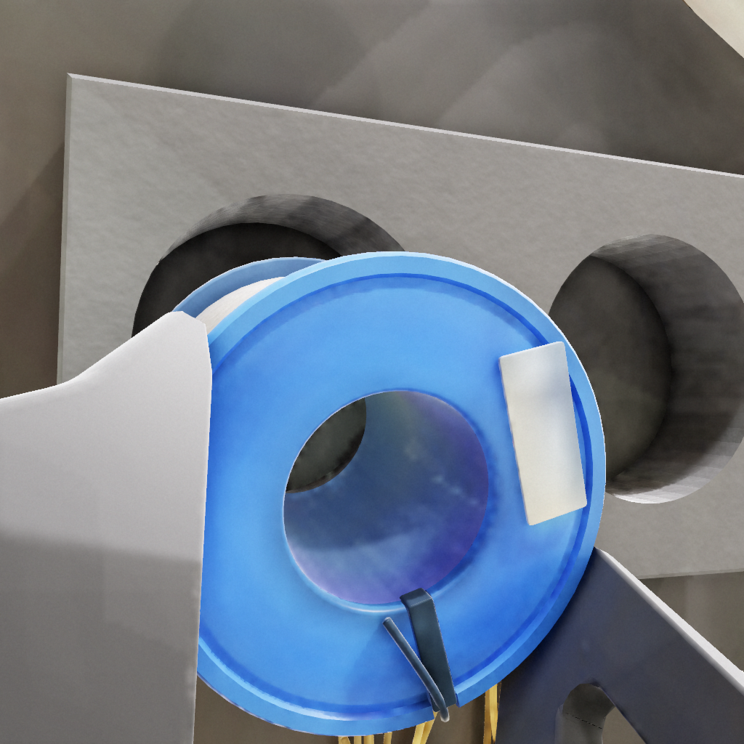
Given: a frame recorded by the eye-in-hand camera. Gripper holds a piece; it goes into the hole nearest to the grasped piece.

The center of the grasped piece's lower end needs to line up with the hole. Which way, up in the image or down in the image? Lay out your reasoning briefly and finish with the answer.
Leading end at (294, 419), hole at (298, 354)
Gap along the axis ≈ 12.1 mm
Pushed straight in, it lands at (274, 416)
Its miss has a component of 61.5 px down in the image
Scale that way ≈ 6.19 px/mm
Offset = 61.5 / 6.19 = 9.9 mm
Answer: up
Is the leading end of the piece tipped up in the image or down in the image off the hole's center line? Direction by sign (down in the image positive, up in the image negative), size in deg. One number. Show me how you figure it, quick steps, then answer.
Leading end at (294, 419)
30 mm back along its center line: (359, 473)
If it were straight, that would be at (365, 431)
The difference has a component of 42.0 px down in the image
At about 8.96 px/mm, that's 42.0 / 8.96 = 4.7 mm
Its back end leans asin(4.7 / 30) = 9° that way, so its leading end points up in the image
Answer: -9
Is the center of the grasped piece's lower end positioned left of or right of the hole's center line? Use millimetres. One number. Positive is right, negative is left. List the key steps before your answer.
Leading end at (294, 419), hole at (298, 354)
Gap along the axis ≈ 12.1 mm
Pushed straight in, it lands at (274, 416)
Its miss has a component of 23.3 px left
Scale that way ≈ 6.02 px/mm
Offset = 23.3 / 6.02 = 3.9 mm
Answer: -3.9
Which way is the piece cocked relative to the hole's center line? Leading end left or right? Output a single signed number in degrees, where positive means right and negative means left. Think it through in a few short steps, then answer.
Leading end at (294, 419)
30 mm back along its center line: (359, 473)
If it were straight, that would be at (365, 431)
The difference has a component of 4.7 px left
At about 8.42 px/mm, that's 4.7 / 8.42 = 0.6 mm
Its back end leans asin(0.6 / 30) = 1° that way, so its leading end points right
Answer: 1
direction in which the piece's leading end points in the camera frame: [-0.33, -0.15, 0.93]
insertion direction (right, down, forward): [-0.35, 0.01, 0.94]
